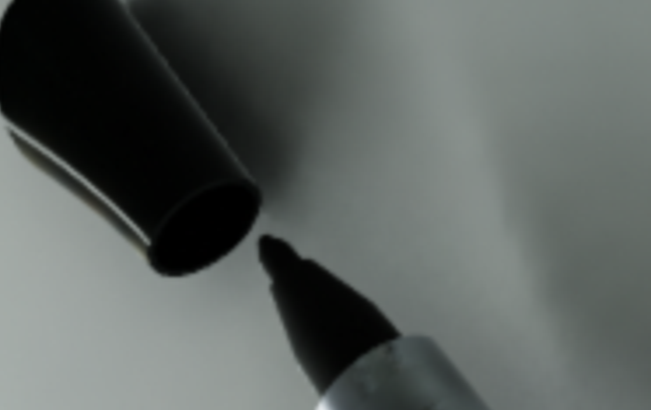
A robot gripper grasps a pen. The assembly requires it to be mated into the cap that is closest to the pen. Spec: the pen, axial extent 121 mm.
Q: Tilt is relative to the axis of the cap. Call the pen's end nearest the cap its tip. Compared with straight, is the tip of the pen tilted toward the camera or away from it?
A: The tip is tilted 4° away from the camera.
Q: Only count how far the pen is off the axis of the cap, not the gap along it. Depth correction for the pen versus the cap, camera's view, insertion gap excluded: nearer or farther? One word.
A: farther
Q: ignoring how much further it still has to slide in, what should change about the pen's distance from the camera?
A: make it farther
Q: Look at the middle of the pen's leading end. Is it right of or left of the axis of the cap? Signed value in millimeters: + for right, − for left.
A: 4.3
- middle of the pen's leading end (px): (261, 237)
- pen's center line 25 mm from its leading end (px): (385, 398)
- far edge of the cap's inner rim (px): (224, 250)
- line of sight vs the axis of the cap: 58°
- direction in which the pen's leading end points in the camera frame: [-0.56, -0.66, 0.51]
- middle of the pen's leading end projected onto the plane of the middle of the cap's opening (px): (207, 170)
